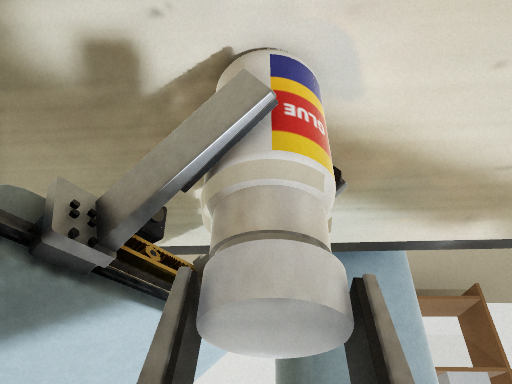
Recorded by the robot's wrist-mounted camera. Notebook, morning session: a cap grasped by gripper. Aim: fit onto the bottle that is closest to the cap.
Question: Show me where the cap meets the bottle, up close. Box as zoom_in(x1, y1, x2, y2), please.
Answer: zoom_in(160, 154, 390, 384)
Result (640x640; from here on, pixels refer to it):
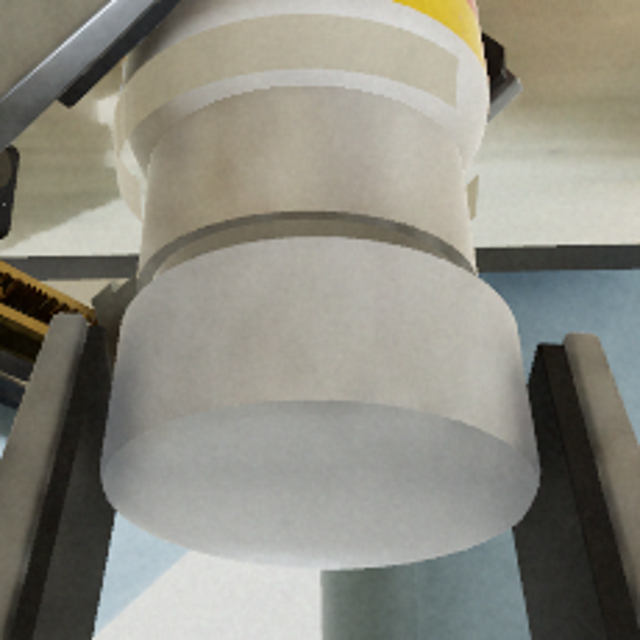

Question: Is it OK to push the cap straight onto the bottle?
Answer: No. Swing the cap's rear end 6.0 deg away from the camera, pivoting on its leading end. Move the cap 1.4 mm left and 0.9 mm toward the camera. Then push it straight on.
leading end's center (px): [317, 350]
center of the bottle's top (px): [306, 299]
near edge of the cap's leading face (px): [317, 236]
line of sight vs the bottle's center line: 64.5 deg
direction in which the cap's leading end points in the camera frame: [0.03, -0.73, 0.68]
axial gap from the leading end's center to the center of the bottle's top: 7.0 mm
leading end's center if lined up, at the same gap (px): [306, 347]
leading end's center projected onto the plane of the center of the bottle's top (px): [316, 302]
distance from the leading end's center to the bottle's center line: 1.7 mm
